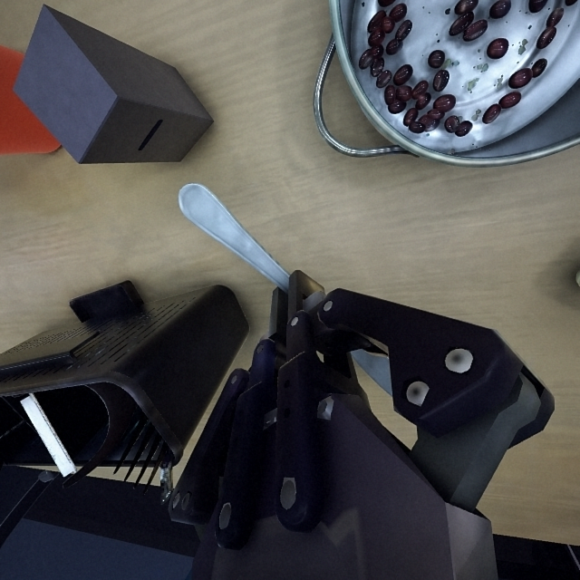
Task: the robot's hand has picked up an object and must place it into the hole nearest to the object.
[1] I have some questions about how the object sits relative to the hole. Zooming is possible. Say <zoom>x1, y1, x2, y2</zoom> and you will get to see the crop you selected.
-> <zoom>40, 100, 270, 330</zoom>
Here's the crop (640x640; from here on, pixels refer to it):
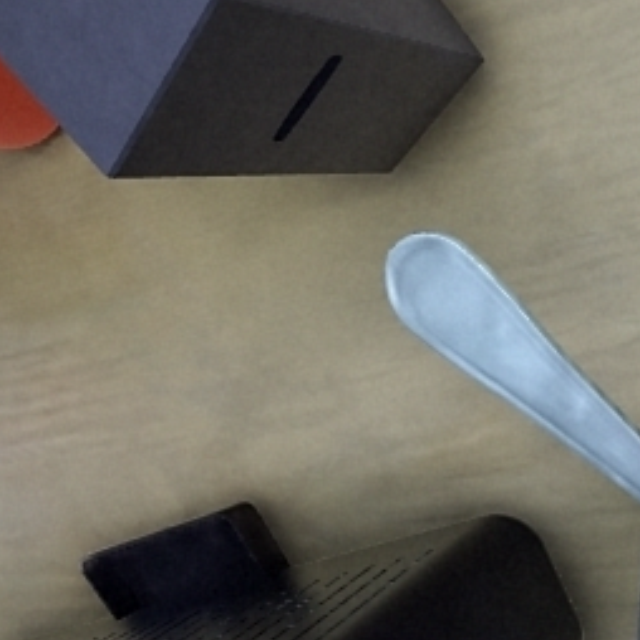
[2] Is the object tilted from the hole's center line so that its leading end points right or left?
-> Left
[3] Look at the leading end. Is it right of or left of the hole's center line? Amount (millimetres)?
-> 4.8 mm left
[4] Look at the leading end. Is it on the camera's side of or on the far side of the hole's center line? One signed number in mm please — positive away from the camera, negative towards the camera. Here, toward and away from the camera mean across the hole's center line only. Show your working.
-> Leading end at x=393, y=249, hole at x=306, y=99
Gap along the axis ≈ 30.1 mm
Pushed straight in, it lands at x=271, y=100
Its miss has a component of 19.8 px towards the camera
Scale that way ≈ 3.21 px/mm
Offset = 19.8 / 3.21 = 6.2 mm
Answer: -6.2
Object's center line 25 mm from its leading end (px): x=501, y=346
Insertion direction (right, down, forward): [-0.60, -0.77, -0.22]
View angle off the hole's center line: 64 degrees
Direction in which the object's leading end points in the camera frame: [-0.73, -0.65, -0.20]
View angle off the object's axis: 72 degrees
